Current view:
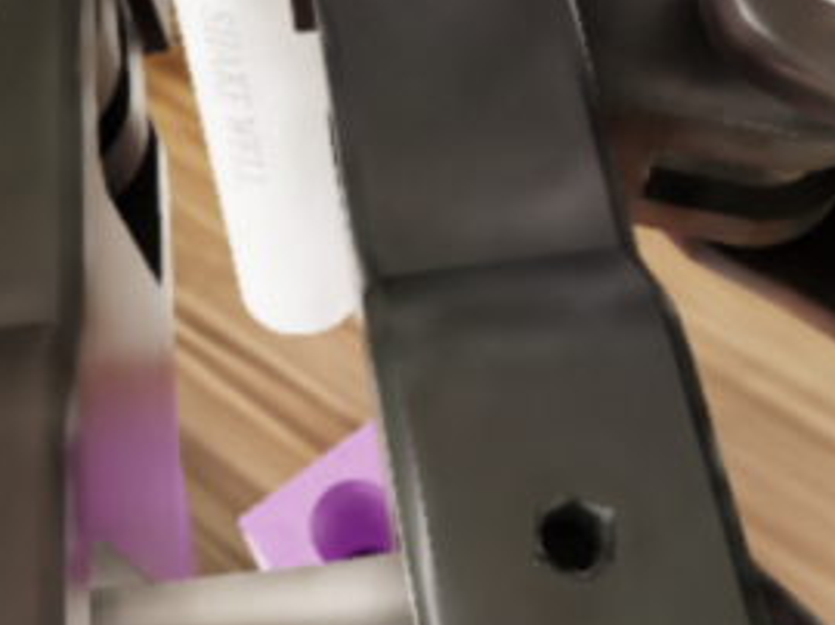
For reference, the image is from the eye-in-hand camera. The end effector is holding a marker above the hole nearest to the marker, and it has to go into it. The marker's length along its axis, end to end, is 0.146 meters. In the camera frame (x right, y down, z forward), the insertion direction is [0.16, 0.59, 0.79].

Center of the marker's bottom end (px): (303, 289)
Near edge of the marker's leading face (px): (316, 337)
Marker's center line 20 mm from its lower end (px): (281, 163)
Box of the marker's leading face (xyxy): [243, 244, 364, 338]
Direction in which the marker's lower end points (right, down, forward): [0.15, 0.75, 0.64]
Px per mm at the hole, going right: 6.4
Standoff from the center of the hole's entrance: 76 mm
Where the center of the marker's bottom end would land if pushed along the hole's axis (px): (359, 514)
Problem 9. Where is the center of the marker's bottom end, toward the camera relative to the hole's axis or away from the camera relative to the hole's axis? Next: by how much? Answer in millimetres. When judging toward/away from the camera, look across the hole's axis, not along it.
2 mm away
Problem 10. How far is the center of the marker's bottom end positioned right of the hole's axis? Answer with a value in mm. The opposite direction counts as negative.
+1
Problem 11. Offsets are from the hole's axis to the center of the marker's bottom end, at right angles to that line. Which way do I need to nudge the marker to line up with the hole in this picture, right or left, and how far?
Left, 1 mm
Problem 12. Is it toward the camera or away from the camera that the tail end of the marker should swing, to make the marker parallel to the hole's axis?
Toward
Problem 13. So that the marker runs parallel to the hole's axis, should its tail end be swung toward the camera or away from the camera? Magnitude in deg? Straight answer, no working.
12 deg toward
